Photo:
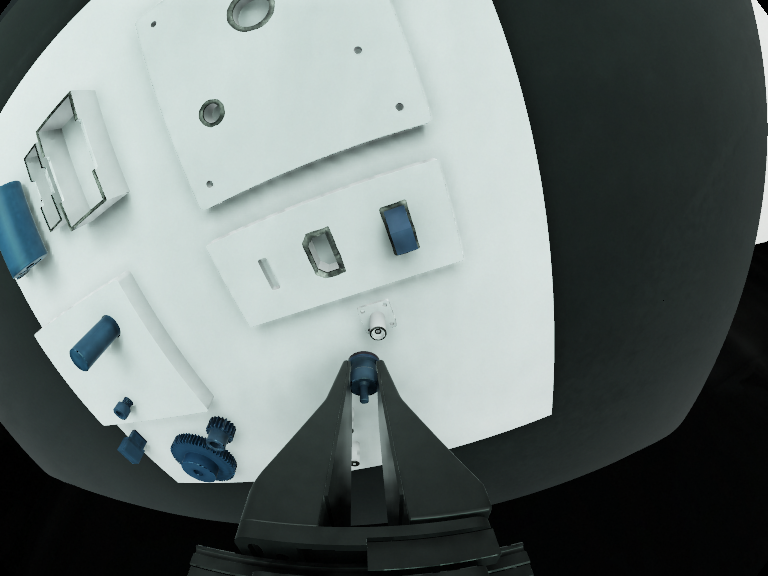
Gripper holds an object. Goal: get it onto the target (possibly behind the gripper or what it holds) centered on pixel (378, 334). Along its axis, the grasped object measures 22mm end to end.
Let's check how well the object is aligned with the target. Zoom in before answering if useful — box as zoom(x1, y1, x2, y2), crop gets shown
zoom(280, 310, 400, 430)
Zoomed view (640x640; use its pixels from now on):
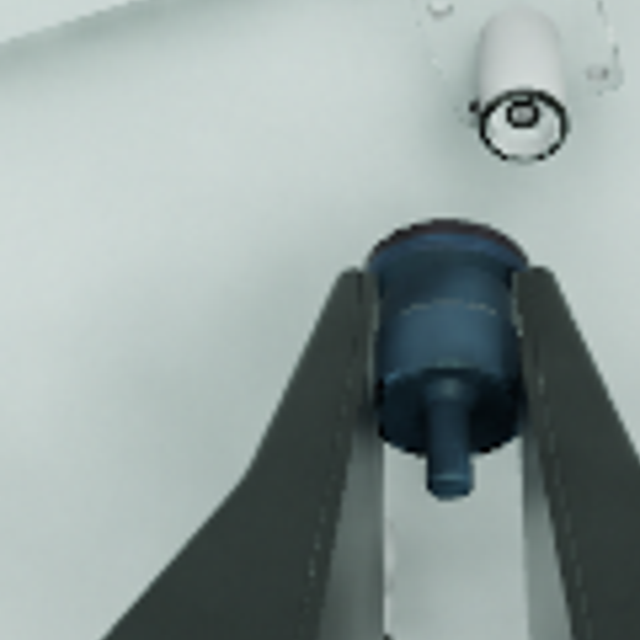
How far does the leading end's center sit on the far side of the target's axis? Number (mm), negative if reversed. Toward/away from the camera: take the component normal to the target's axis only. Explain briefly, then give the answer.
Leading end at (447, 272), target at (524, 128)
Gap along the axis ≈ 19.7 mm
Pushed straight on, it lands at (448, 135)
Its miss has a component of 5.4 px away from the camera
Scale that way ≈ 8.82 px/mm
Offset = 5.4 / 8.82 = 0.6 mm
Final answer: 0.6
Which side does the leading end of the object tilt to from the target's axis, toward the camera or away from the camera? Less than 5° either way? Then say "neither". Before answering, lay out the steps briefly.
If it were straight, the object would be seen about 40° from end-on
It's seen about 49° from end-on
Its tail end leans 49 - 40 = 9° away from the camera, so its leading end points toward the camera
Final answer: Toward
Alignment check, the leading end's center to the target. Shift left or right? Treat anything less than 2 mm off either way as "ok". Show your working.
Leading end at (447, 272), target at (524, 128)
Gap along the axis ≈ 19.7 mm
Pushed straight on, it lands at (448, 135)
Its miss has a component of 75.8 px left
Scale that way ≈ 10.85 px/mm
Offset = 75.8 / 10.85 = 7.0 mm
Final answer: Right
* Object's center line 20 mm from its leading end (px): (449, 470)
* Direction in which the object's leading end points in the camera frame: [-0.05, -0.59, 0.81]
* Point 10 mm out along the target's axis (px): (527, 194)
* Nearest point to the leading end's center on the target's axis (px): (531, 265)
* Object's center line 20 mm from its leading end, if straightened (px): (445, 444)
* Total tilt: 9°
